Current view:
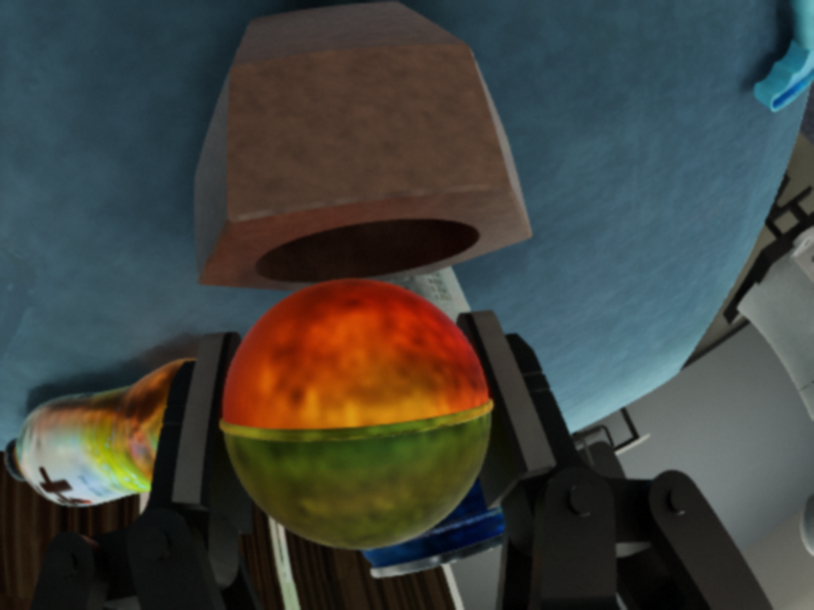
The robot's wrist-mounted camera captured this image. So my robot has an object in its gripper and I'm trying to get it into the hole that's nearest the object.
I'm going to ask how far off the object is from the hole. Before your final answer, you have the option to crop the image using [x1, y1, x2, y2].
[70, 40, 550, 520]
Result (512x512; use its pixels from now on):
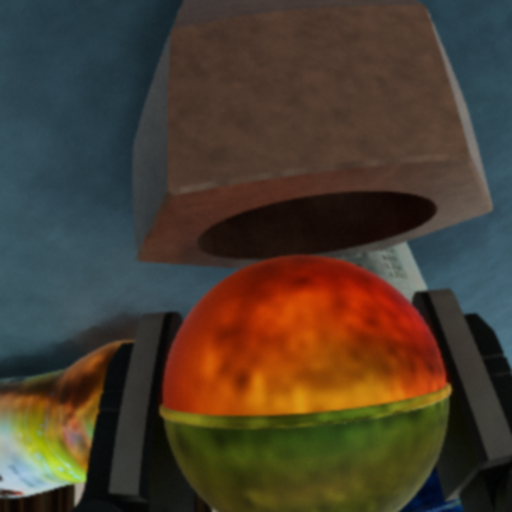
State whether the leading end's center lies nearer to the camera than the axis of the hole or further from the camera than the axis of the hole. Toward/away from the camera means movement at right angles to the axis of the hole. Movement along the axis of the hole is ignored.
nearer
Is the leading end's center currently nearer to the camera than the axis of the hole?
yes
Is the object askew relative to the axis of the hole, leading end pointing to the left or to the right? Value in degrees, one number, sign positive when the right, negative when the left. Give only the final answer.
+5
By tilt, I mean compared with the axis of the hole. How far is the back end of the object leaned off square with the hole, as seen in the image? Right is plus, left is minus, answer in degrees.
-5°
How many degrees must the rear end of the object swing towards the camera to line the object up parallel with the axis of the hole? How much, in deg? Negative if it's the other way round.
-4
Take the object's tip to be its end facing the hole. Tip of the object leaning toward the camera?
No
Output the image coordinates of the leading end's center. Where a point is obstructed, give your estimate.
[295, 259]
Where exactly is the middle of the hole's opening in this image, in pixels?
[317, 232]
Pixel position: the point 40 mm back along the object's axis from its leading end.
[313, 483]
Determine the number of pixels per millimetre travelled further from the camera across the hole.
1.2
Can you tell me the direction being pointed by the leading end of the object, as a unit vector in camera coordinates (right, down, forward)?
[-0.09, -0.98, 0.17]
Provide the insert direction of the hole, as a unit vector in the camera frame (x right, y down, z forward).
[-0.16, -0.98, 0.09]
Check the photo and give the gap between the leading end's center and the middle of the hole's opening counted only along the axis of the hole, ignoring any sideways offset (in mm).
5.2 mm
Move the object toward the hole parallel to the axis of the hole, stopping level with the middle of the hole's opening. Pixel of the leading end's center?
[291, 231]
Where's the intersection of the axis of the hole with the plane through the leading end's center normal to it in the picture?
[321, 259]
